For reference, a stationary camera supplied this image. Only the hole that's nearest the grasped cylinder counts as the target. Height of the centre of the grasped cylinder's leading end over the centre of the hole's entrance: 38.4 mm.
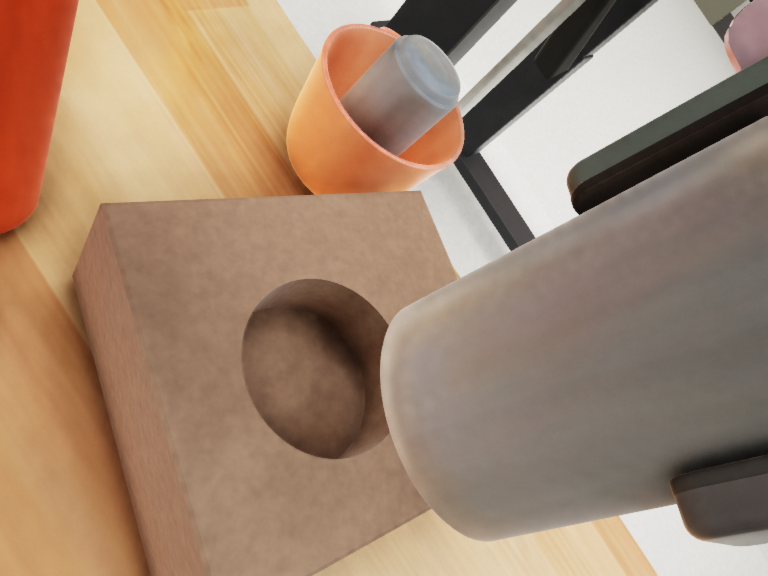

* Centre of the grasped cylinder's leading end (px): [459, 413]
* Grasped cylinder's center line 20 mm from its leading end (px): [558, 377]
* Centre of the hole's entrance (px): [330, 363]
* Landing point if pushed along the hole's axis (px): [349, 451]
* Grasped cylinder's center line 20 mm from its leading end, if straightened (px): [543, 383]
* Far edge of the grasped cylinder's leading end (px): [503, 382]
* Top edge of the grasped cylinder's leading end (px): [410, 305]

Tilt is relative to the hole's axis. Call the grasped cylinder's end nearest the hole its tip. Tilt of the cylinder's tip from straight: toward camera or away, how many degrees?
Toward, 15°

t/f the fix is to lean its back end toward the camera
true
